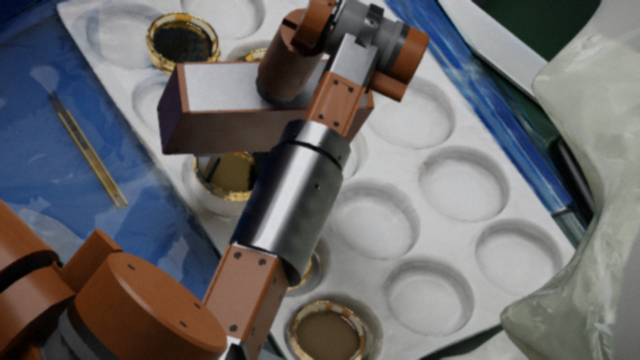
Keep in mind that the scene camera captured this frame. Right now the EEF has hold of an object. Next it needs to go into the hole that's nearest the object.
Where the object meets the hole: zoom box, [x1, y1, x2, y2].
[140, 130, 320, 310]
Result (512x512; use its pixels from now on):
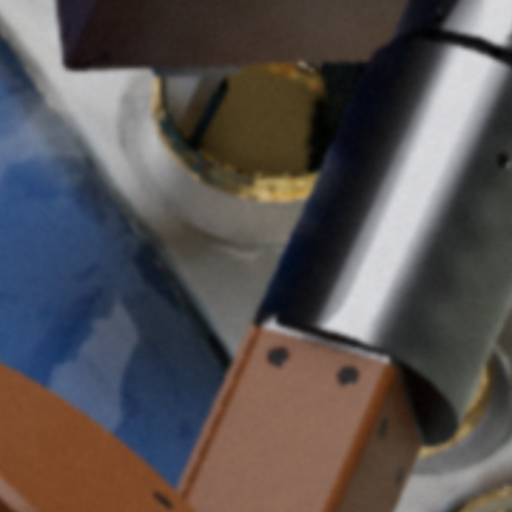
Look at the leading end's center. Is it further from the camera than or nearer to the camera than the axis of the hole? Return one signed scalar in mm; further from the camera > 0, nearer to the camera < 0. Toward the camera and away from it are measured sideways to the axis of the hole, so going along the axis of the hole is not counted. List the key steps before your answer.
Leading end at (258, 123), hole at (252, 133)
Gap along the axis ≈ 18.3 mm
Pushed straight in, it lands at (247, 159)
Its miss has a component of 26.4 px nearer to the camera
Scale that way ≈ 2.53 px/mm
Offset = 26.4 / 2.53 = 10.4 mm
Answer: -10.4
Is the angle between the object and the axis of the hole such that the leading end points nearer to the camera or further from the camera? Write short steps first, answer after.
Leading end at (258, 123)
10 mm back along its center line: (263, 101)
If it were straight, that would be at (264, 103)
The difference has a component of 1.5 px further from the camera
At about 2.55 px/mm, that's 1.5 / 2.55 = 0.6 mm
Its tail end leans asin(0.6 / 10) = 3° that way, so its leading end points nearer to the camera
Answer: nearer
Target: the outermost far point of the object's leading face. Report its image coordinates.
(282, 48)
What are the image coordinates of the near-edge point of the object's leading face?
(233, 199)
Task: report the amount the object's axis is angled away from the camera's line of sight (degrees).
43°
